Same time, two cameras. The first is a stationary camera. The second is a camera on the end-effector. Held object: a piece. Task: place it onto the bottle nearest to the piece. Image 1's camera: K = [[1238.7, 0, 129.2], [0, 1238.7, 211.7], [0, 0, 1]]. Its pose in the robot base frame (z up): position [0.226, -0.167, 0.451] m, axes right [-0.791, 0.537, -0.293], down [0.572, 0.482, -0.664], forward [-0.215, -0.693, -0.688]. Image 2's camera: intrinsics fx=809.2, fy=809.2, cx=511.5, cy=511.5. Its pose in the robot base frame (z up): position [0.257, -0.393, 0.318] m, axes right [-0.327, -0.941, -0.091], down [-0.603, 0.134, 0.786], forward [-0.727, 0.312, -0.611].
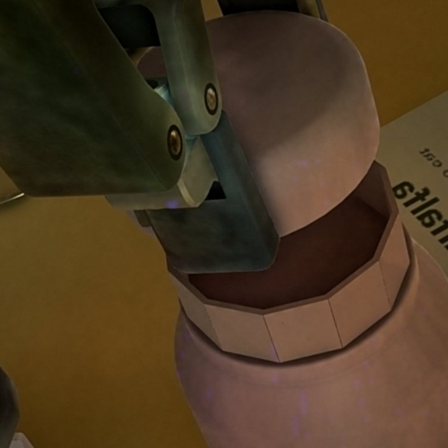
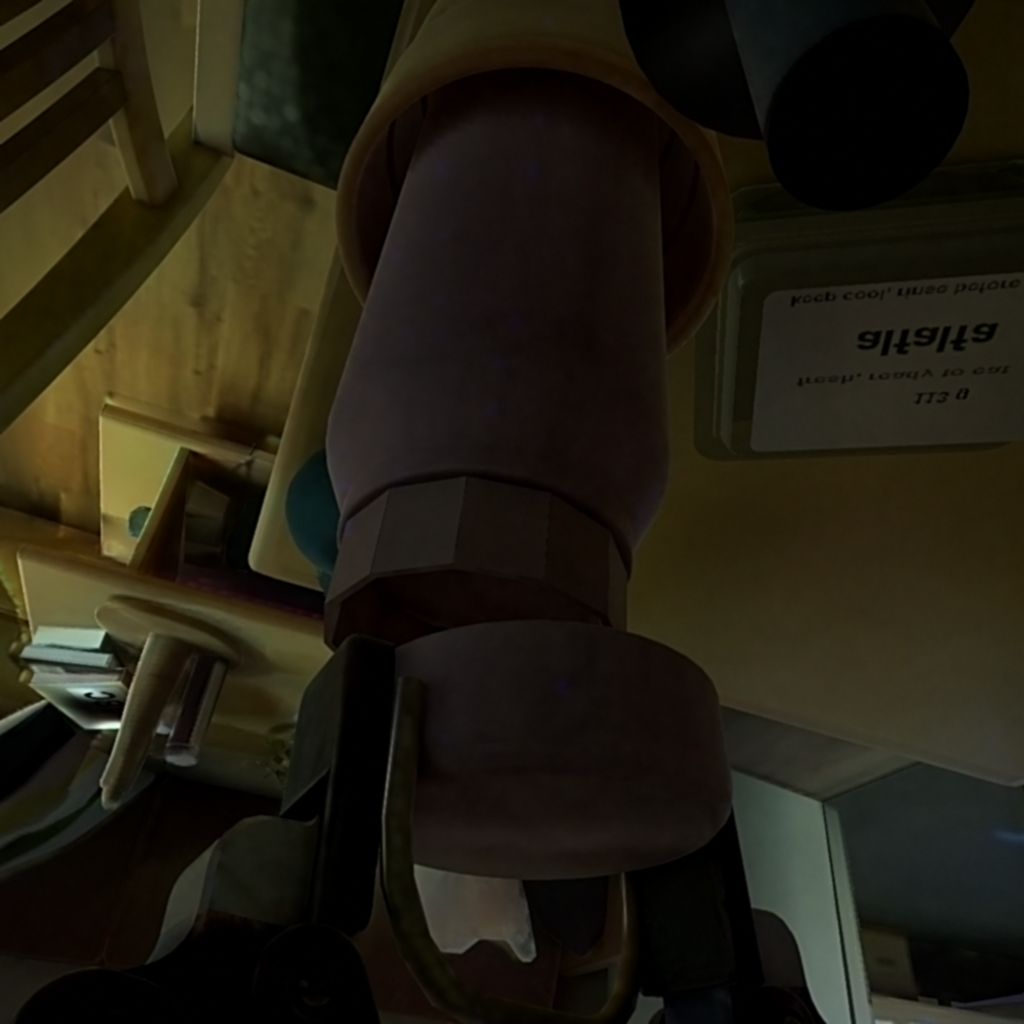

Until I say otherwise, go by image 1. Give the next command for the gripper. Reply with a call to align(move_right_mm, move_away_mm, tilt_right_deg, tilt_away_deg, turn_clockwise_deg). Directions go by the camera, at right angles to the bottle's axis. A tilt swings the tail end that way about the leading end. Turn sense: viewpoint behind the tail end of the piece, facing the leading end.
align(2.0, -11.5, 1, -4, 0)
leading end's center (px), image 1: [246, 154]
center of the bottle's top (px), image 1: [276, 218]
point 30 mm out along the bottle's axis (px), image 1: [245, 122]
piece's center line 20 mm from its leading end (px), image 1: [222, 85]
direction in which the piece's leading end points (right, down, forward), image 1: [0.32, 0.71, 0.63]
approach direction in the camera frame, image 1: [0.29, 0.66, 0.69]
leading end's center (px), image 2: [533, 710]
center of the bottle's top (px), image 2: [471, 650]
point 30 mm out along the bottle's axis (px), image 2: [447, 826]
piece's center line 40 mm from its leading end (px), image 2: [535, 989]
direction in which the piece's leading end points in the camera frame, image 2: [0.01, -0.78, 0.62]
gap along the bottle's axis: 1.06 cm
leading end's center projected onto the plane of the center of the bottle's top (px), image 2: [538, 653]
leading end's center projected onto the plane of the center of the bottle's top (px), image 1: [257, 187]
